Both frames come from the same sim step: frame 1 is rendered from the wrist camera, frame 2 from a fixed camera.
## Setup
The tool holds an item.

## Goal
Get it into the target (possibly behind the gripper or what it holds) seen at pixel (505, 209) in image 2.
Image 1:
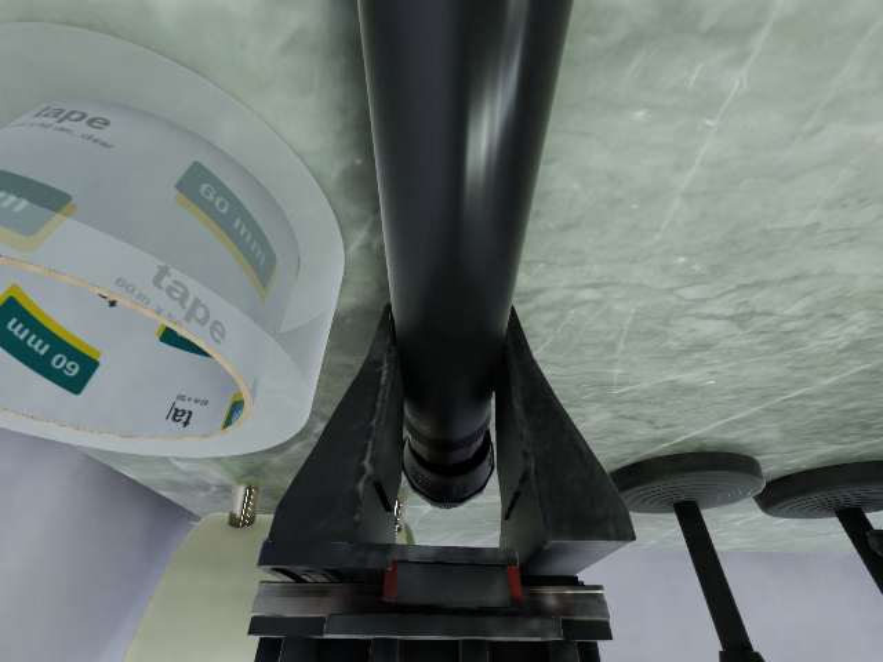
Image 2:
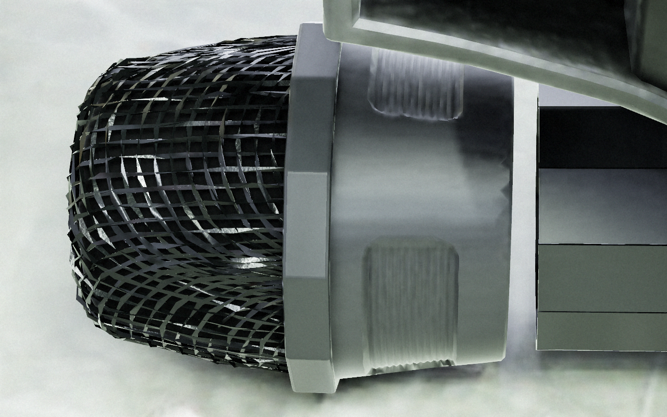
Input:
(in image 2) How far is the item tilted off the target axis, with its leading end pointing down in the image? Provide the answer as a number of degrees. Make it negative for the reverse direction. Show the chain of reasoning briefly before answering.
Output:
Leading end at [534, 216]
10 mm back along its center line: [608, 215]
If it were straight, that would be at [608, 217]
The difference has a component of 2.3 px up in the image
At about 7.3 px/mm, that's 2.3 / 7.3 = 0.3 mm
Its rear end leans asin(0.3 / 10) = 2° that way, so its leading end points down in the image
Final answer: +2
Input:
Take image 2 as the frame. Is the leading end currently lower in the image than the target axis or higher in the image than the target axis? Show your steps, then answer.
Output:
Leading end at [534, 216], target at [505, 209]
Gap along the axis ≈ 4.2 mm
Pushed straight in, it lands at [504, 215]
Its miss has a component of 5.4 px down in the image
Scale that way ≈ 7.31 px/mm
Offset = 5.4 / 7.31 = 0.7 mm
Final answer: Lower
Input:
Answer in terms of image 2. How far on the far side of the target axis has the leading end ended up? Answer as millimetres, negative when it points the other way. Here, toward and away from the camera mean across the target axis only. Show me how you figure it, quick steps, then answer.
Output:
Image 2: leading end at [534, 216], target at [505, 209]
Image 1: leading end at [445, 427], target at [449, 435]
Let g be the gap along the axis, d the offset away from image 2's camera, and s the offset downward in image 2
s ≈ 0.7 mm
In image 2 it looks 4.1 mm out along the axis: 1.0 g - 0.02 d = 4.1
In image 1 it looks -2.2 mm across the axis (right is positive): -0.85 d + 0.53 s = -2.2
Solving: g = 4.2 mm, d = 3.0 mm
Final answer: +3.0
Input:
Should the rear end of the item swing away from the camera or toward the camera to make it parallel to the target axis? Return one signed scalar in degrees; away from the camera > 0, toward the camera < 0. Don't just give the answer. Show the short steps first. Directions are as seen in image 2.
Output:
Leading end at [534, 216]
10 mm back along its center line: [608, 215]
If it were straight, that would be at [608, 217]
The difference has a component of 0.1 px toward the camera
At about 0.52 px/mm, that's 0.1 / 0.52 = 0.2 mm
Its rear end leans asin(0.2 / 10) = 1° that way, so its leading end points away from the camera
Final answer: +1
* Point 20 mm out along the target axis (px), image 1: [451, 416]
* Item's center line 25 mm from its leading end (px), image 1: [446, 403]
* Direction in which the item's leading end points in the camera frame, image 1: [-0.01, 0.62, 0.78]
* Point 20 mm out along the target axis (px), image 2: [653, 213]
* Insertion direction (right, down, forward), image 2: [-1.00, -0.03, 0.07]
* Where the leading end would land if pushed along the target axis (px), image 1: [445, 431]
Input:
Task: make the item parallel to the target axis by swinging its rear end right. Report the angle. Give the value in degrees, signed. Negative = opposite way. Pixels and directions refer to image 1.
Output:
0
